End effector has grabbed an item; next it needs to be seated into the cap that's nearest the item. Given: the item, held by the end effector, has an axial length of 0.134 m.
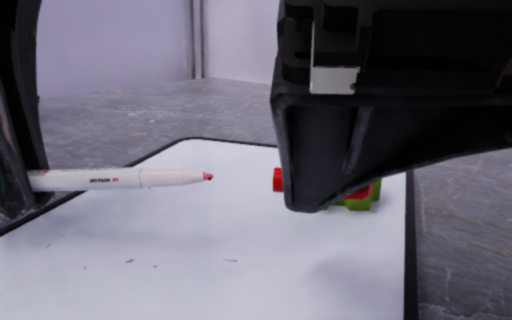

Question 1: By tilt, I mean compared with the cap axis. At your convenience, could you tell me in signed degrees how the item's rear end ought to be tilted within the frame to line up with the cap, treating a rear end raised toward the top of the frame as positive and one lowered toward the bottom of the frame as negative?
+4°
